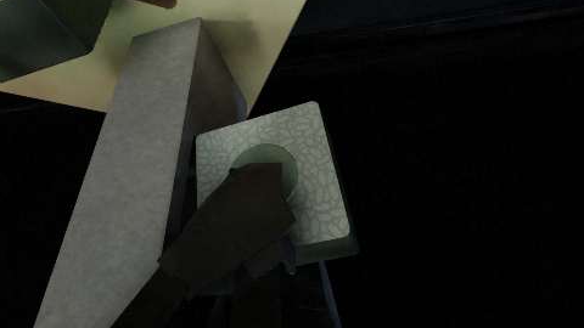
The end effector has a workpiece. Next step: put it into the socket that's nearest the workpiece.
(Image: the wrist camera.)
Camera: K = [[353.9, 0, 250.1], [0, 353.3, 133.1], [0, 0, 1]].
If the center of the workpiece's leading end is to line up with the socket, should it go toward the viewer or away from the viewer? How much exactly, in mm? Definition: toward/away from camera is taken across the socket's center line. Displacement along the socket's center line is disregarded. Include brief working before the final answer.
Leading end at (213, 205), socket at (203, 208)
Gap along the axis ≈ 3.6 mm
Pushed straight in, it lands at (202, 207)
Its miss has a component of 0.8 px toward the viewer
Scale that way ≈ 1.47 px/mm
Offset = 0.8 / 1.47 = 0.5 mm
Answer: away, 0.5 mm
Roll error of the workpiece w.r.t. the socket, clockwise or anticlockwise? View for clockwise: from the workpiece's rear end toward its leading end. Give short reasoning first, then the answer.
Across its leading end, its midline runs from (210, 150) to (216, 272)
Matched to the socket, that would run from (213, 154) to (213, 270)
So it's rolled about 7° anticlockwise
Answer: anticlockwise
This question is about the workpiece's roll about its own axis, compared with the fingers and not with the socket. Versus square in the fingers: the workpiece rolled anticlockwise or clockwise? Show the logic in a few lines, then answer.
Across its leading end, its midline runs from (210, 150) to (216, 272)
Square in the fingers, that would run from (211, 151) to (215, 271)
So it's rolled about 2° anticlockwise
Answer: anticlockwise
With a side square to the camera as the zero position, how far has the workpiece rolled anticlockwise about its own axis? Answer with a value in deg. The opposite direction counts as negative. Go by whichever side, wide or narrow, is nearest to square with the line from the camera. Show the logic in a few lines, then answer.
Across its leading end, its midline runs from (210, 150) to (216, 272)
Square to the camera, that would run from (200, 144) to (227, 270)
So it's rolled about 23° clockwise
Answer: -23
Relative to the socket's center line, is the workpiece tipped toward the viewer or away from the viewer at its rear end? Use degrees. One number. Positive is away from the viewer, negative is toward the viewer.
1
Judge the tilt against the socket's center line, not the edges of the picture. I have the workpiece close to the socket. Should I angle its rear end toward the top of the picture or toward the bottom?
Bottom
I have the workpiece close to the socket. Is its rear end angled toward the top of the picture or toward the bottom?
Top
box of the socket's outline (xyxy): [174, 134, 222, 286]
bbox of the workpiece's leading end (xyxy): [195, 135, 232, 277]
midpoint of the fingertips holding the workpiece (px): (272, 180)
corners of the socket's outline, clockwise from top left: (193, 134), (222, 171), (213, 286), (174, 263)
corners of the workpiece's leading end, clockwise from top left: (195, 135), (224, 163), (232, 277), (198, 266)
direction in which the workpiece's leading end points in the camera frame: [-0.93, 0.27, 0.24]
